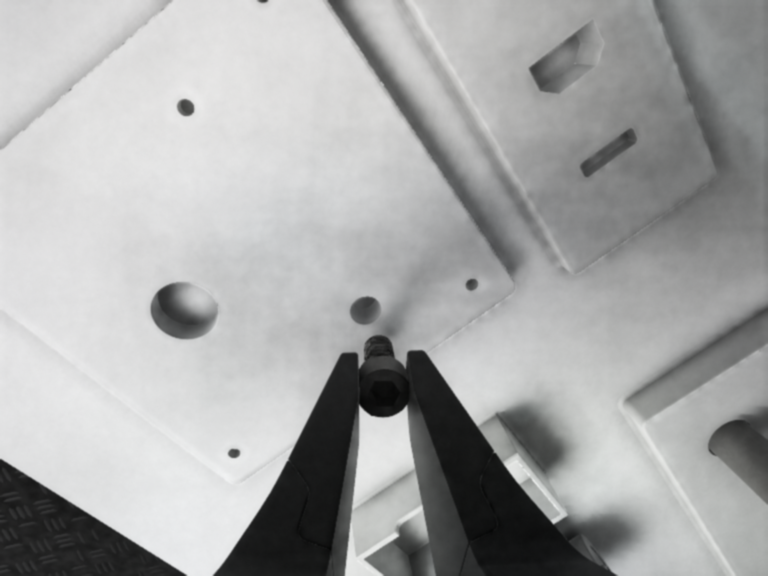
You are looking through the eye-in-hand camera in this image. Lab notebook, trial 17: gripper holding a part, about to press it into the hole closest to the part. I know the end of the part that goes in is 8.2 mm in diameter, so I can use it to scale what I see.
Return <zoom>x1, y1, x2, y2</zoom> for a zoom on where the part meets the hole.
<zoom>290, 240, 470, 420</zoom>
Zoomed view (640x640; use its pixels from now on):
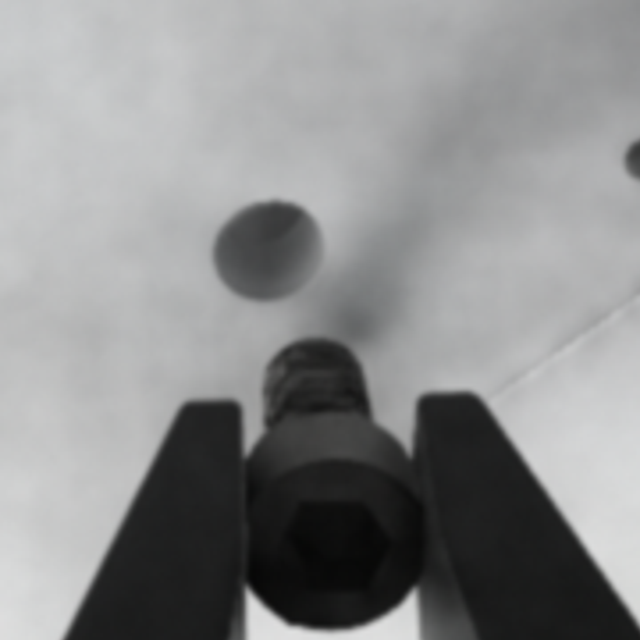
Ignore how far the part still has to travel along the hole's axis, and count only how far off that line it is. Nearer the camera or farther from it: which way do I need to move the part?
Nearer the camera.
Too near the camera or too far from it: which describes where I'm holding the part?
Too far from it.
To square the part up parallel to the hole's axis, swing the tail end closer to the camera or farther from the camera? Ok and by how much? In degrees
10° farther
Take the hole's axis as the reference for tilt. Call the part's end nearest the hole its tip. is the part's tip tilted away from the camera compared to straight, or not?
yes
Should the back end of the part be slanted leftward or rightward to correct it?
It should be slanted rightward.
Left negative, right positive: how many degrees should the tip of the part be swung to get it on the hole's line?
-4°
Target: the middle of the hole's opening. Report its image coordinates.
(270, 252)
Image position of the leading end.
(313, 383)
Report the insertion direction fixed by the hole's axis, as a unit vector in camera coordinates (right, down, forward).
[-0.16, -0.42, 0.89]
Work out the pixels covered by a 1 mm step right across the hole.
12.4
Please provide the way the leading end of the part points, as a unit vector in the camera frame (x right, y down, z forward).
[-0.06, -0.27, 0.96]
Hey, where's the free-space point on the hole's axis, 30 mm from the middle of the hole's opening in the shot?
(330, 458)
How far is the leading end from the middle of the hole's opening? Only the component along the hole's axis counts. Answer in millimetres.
5.6 mm
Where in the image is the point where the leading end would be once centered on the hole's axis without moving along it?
(280, 284)
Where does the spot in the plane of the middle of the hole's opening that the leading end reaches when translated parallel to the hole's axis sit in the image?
(302, 347)
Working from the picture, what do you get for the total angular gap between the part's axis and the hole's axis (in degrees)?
11
